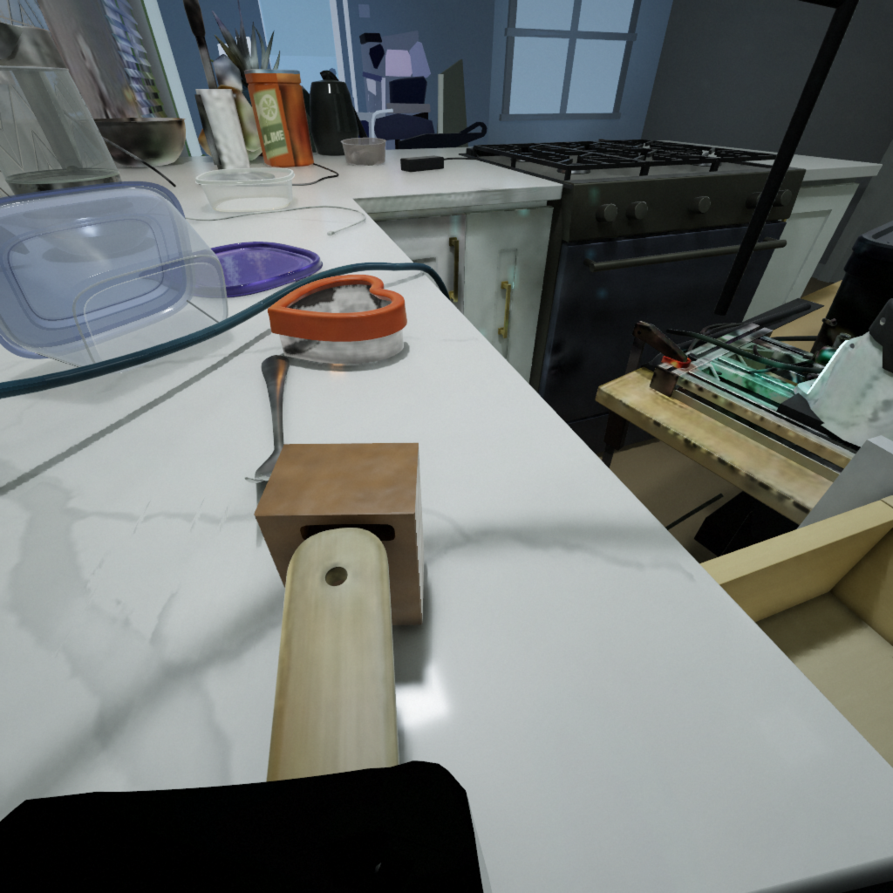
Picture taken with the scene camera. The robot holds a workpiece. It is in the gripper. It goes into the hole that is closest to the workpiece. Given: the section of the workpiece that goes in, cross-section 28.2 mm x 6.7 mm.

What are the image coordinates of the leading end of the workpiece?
(339, 532)
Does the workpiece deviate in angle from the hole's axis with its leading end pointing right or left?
Left
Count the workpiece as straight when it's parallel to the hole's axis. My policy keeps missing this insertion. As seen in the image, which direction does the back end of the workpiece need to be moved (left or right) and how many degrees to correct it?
Left, 8.5 degrees
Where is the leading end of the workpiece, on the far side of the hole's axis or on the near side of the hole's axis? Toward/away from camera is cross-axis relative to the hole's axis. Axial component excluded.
Near side
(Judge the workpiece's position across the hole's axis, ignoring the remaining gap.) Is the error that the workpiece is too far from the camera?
No
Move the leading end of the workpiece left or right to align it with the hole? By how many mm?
2.6 mm right
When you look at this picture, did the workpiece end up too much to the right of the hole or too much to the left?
left
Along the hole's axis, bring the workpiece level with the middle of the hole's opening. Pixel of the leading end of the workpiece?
(341, 525)
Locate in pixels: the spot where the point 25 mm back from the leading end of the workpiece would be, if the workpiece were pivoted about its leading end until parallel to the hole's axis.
(323, 606)
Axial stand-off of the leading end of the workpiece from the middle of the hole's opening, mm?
2.9 mm
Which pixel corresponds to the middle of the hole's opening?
(347, 532)
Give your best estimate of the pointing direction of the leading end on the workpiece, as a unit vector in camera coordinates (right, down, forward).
[-0.17, -0.64, 0.75]
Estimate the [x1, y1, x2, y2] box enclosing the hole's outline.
[299, 524, 395, 541]
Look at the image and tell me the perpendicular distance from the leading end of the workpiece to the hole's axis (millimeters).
4.1
